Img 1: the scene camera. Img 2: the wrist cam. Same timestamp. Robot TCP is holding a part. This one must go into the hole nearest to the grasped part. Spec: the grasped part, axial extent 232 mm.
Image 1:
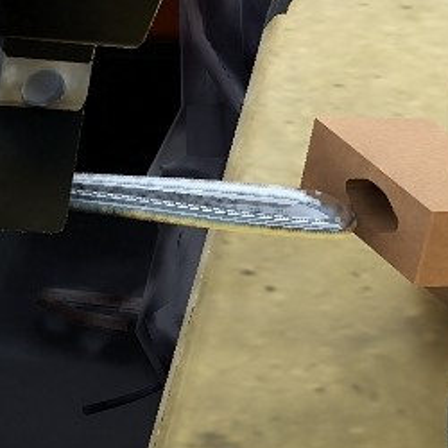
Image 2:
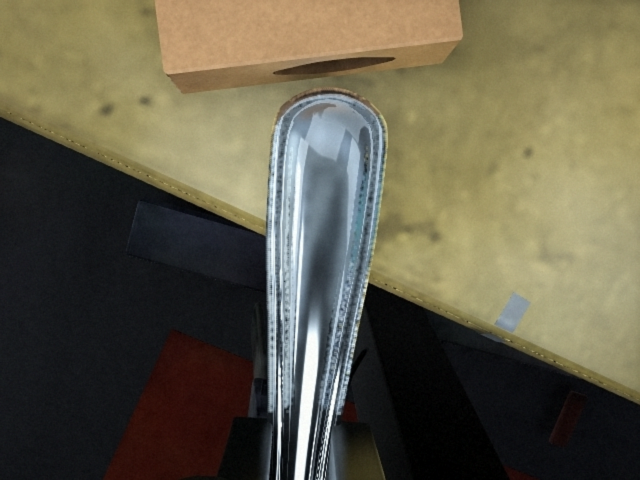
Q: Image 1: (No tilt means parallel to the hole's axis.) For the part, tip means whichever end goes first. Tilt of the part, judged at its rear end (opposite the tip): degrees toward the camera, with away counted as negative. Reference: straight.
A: -12°

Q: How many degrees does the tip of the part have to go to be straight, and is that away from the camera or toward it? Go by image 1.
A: 12°, away from the camera

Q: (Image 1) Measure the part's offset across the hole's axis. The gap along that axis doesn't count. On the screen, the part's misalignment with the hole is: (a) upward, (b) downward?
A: (b) downward

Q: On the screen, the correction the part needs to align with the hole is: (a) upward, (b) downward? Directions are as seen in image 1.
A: (a) upward

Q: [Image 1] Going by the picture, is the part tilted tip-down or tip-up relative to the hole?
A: tip-down

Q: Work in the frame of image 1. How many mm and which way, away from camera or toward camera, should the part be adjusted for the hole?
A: 1.2 mm toward the camera.

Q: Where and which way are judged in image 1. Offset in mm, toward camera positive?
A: -1.2 mm

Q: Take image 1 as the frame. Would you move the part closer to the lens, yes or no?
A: Yes
